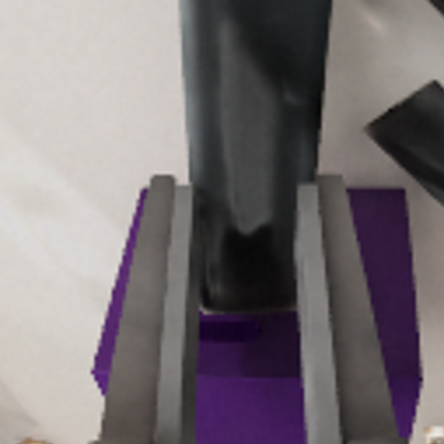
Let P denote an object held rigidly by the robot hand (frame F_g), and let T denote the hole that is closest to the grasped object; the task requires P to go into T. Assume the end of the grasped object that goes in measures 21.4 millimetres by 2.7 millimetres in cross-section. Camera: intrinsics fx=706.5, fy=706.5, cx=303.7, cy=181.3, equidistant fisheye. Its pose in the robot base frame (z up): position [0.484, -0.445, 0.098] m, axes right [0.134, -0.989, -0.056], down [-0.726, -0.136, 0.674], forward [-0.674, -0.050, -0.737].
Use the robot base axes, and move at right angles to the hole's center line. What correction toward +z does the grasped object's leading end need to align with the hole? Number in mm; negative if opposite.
3
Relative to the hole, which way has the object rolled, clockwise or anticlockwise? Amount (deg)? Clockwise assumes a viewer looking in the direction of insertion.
Anticlockwise, 7°
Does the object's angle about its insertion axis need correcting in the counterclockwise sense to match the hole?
No.
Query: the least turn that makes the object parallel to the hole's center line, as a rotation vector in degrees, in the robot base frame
[0, 0, 5]
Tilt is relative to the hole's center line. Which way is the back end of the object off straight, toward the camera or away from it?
Toward the camera, by 2°.
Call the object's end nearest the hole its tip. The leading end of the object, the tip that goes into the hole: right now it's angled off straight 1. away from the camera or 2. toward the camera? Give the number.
1
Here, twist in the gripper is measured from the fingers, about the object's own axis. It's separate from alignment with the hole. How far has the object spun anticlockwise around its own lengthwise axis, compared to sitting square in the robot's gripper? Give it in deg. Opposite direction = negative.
2
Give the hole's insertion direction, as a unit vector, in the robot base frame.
[-0.99, -0.16, 0.00]
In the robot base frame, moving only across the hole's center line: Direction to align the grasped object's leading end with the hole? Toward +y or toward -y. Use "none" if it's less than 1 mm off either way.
+y
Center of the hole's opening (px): (204, 330)
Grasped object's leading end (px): (252, 308)
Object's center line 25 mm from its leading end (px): (253, 223)
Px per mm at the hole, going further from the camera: 3.8
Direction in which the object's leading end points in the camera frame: [-0.06, 0.73, 0.68]
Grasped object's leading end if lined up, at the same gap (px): (200, 316)
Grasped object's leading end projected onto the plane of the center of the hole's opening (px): (254, 323)
